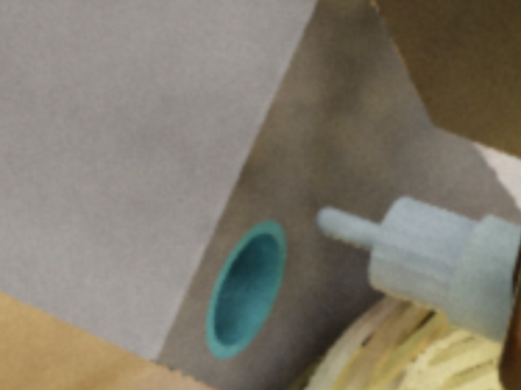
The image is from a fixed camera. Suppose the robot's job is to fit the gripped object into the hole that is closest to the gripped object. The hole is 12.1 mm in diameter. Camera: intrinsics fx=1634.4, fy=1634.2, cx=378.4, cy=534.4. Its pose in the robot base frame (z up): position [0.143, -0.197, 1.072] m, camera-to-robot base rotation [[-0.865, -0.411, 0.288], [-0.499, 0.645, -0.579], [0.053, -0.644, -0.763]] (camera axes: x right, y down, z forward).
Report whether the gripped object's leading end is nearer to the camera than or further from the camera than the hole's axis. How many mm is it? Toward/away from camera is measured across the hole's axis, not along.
1.1 mm nearer
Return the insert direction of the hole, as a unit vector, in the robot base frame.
[1.00, 0.00, 0.00]
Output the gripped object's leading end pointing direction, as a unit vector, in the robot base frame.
[1.00, 0.06, 0.00]
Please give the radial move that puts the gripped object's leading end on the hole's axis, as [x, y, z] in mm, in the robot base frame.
[0.0, 5.9, -7.4]
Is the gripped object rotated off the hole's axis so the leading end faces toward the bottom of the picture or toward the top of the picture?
Down
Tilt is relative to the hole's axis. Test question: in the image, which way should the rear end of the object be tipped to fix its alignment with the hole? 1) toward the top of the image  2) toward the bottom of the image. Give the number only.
2
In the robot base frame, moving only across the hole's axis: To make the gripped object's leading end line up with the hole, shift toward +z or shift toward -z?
-z
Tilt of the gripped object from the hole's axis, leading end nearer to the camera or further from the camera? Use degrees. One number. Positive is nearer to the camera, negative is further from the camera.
2
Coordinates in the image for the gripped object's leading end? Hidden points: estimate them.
(316, 216)
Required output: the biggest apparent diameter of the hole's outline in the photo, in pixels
121
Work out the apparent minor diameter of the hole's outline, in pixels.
50
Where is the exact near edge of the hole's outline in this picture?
(222, 281)
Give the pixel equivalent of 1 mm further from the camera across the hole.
4.1
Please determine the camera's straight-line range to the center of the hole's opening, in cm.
16.7 cm
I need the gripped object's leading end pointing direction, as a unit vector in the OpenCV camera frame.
[-0.90, -0.37, 0.25]
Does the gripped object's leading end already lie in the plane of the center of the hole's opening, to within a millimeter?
No
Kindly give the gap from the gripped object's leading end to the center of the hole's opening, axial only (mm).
4.4
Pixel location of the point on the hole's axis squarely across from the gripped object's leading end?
(284, 306)
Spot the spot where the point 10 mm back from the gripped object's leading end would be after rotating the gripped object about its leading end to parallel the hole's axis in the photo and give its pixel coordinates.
(405, 253)
